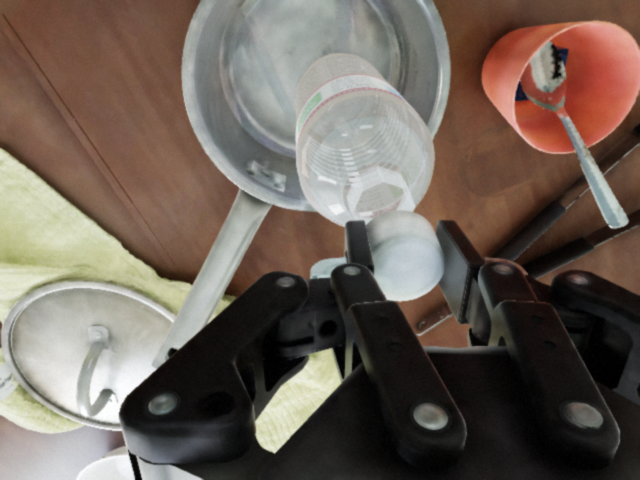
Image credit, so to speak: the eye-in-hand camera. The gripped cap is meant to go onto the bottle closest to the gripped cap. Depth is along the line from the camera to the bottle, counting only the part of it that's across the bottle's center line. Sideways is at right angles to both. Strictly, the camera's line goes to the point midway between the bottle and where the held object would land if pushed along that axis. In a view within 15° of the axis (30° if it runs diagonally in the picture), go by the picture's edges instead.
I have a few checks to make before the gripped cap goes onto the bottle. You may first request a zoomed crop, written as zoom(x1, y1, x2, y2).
zoom(310, 130, 520, 340)
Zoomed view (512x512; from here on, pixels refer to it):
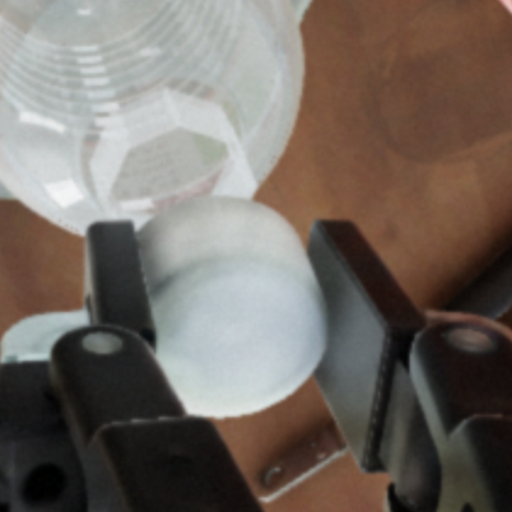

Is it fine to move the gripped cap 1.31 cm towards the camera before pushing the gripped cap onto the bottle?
Not yet. Tilt the gripped cap's tail end 3° right, pivoting on its leading end. Then make that move, and guide it straight on.
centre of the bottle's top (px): [177, 192]
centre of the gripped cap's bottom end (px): [210, 279]
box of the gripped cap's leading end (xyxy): [114, 194, 306, 357]
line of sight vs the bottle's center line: 28°
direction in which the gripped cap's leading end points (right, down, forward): [-0.01, -0.52, 0.85]
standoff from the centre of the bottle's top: 0.61 cm
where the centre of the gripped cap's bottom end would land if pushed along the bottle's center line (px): [202, 260]
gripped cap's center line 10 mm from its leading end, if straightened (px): [223, 313]
